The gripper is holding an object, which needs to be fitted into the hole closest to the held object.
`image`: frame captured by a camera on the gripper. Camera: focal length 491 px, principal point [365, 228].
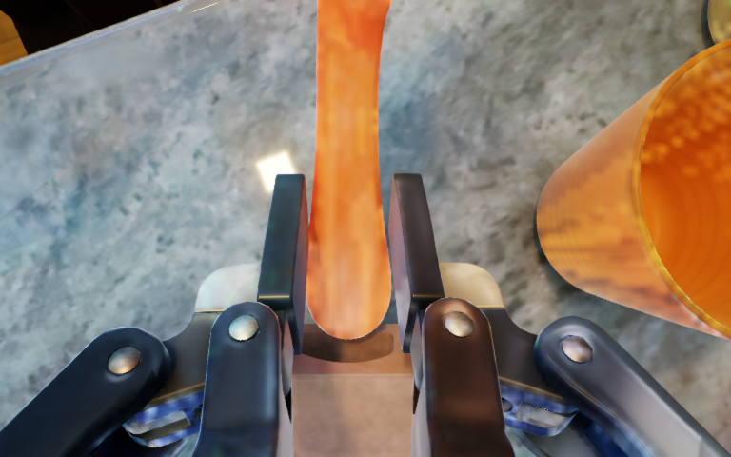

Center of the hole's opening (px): [345, 347]
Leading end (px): [347, 331]
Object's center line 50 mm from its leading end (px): [351, 189]
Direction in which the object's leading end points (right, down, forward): [-0.04, 0.81, 0.59]
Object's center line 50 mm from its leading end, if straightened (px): [350, 175]
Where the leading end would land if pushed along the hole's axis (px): [346, 342]
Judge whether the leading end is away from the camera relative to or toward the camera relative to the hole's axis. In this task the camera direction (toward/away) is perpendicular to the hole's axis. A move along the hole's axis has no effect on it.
Away
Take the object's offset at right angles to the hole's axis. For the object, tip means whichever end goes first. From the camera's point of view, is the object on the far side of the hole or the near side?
The far side
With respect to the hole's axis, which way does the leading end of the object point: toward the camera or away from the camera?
Away
